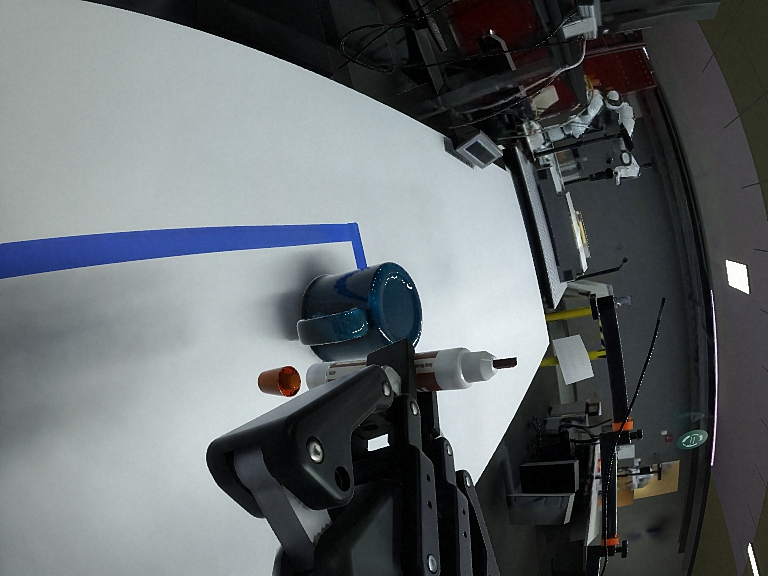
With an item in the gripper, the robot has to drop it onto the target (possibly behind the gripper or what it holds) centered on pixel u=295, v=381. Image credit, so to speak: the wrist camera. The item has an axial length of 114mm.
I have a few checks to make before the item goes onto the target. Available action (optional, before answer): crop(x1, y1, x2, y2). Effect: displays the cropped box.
crop(260, 330, 360, 430)
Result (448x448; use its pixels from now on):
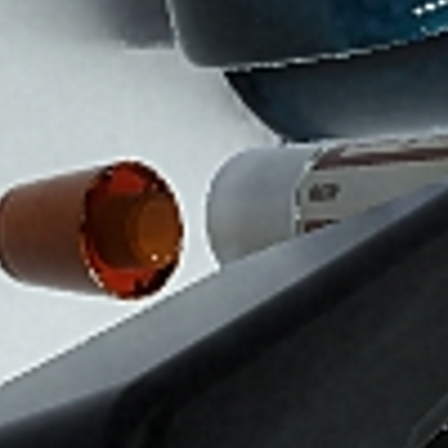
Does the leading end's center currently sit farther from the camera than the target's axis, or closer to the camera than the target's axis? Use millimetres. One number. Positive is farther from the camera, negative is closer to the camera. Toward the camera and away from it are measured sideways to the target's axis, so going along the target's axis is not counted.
-0.4
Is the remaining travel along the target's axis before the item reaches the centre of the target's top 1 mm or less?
no
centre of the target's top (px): (160, 229)
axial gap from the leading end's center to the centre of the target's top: 18.7 mm
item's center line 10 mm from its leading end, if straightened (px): (319, 216)
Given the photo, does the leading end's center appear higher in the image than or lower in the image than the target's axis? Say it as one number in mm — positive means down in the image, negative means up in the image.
-0.7
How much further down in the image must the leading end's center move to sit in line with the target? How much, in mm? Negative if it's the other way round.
0.7
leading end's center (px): (259, 219)
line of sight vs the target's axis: 43°
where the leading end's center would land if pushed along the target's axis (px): (158, 224)
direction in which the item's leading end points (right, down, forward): [-0.77, 0.20, 0.61]
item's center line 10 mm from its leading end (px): (314, 217)
